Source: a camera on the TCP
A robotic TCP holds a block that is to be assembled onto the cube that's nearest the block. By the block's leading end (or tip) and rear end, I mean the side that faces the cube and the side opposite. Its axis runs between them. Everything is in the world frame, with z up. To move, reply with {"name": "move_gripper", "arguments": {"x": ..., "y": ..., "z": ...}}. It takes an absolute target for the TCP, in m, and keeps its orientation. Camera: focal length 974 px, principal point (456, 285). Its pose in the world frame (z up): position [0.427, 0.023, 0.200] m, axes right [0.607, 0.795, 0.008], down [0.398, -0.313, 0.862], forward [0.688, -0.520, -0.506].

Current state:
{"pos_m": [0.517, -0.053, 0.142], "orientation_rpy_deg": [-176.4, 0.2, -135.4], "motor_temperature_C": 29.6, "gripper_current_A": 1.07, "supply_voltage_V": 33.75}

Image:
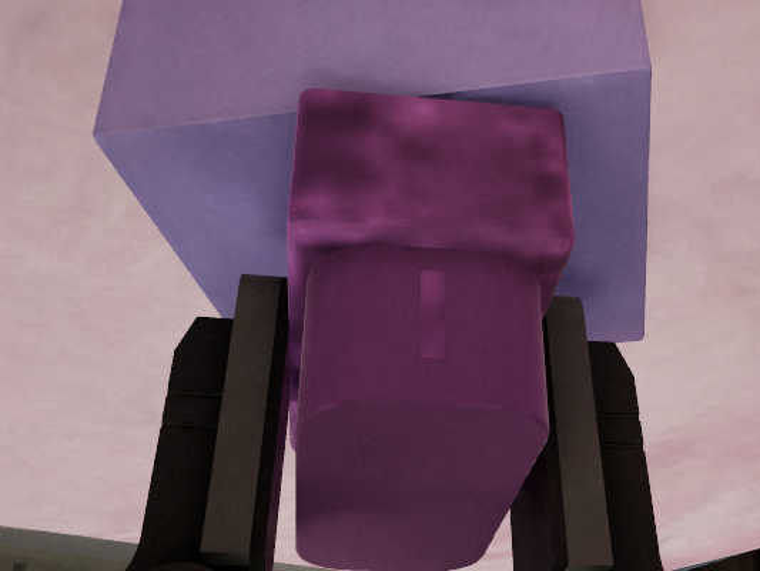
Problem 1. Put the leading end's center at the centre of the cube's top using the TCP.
{"name": "move_gripper", "arguments": {"x": 0.522, "y": -0.057, "z": 0.139}}
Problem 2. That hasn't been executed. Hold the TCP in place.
{"name": "move_gripper", "arguments": {"x": 0.517, "y": -0.053, "z": 0.142}}
